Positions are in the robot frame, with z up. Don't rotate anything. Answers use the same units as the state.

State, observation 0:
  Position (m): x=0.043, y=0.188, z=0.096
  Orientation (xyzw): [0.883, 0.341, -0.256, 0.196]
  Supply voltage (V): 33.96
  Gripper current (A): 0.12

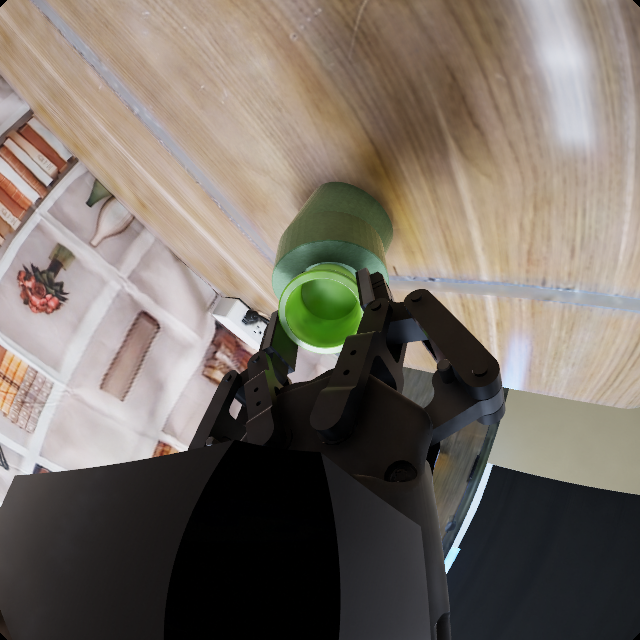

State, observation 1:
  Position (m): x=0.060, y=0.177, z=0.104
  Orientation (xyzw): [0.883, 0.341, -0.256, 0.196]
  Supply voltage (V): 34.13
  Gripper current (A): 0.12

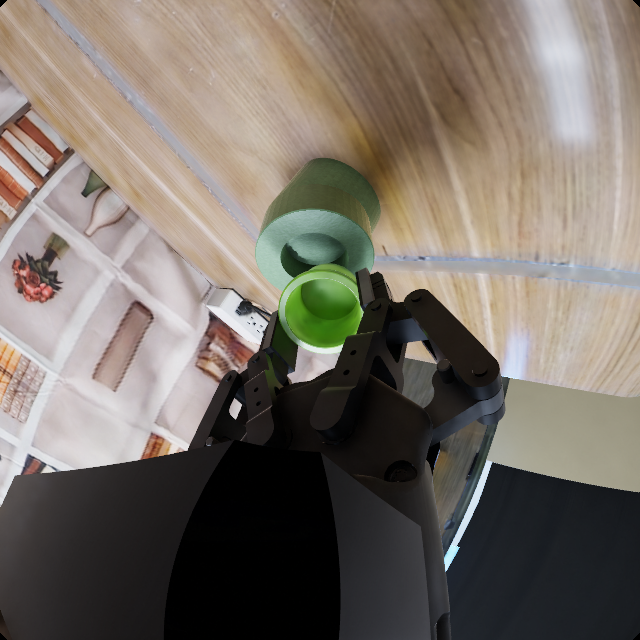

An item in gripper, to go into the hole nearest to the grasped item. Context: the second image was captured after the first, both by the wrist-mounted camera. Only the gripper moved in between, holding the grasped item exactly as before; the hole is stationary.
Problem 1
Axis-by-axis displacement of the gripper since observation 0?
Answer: x=0.017, y=-0.011, z=0.008
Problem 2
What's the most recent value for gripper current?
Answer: 0.12 A
